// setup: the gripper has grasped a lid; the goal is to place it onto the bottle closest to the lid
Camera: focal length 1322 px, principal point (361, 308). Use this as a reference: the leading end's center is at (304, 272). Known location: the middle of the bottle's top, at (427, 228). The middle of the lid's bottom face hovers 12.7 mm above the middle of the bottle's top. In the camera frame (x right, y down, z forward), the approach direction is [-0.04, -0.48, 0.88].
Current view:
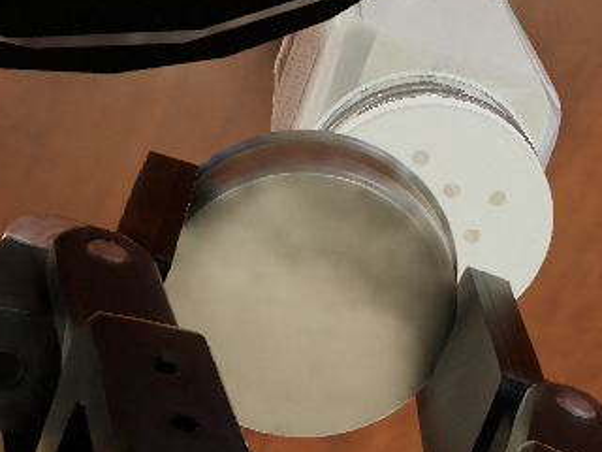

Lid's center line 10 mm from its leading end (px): (303, 304)
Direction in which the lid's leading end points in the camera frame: [-0.02, -0.47, 0.88]
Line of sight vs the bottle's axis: 26°
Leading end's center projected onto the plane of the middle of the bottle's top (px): (304, 234)

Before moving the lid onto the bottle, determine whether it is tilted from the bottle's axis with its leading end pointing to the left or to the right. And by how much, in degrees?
1° right
